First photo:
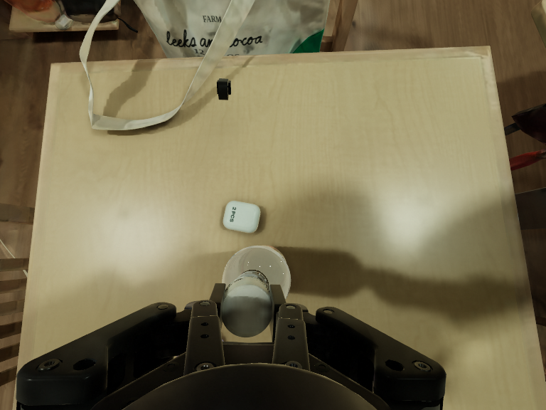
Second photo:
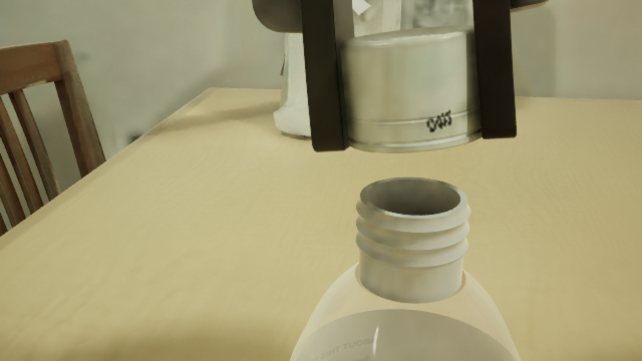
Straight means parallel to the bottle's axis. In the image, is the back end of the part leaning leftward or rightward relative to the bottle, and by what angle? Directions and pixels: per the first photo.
Rightward, 7.1°
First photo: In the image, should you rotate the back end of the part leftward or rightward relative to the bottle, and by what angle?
Leftward, 7.1°
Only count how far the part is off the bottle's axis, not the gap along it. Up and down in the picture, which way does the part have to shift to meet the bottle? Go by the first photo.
Up
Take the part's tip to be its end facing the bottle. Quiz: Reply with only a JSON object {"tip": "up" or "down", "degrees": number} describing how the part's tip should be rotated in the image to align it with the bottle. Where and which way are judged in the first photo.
{"tip": "down", "degrees": 4.1}
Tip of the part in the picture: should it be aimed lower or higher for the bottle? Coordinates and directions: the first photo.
lower
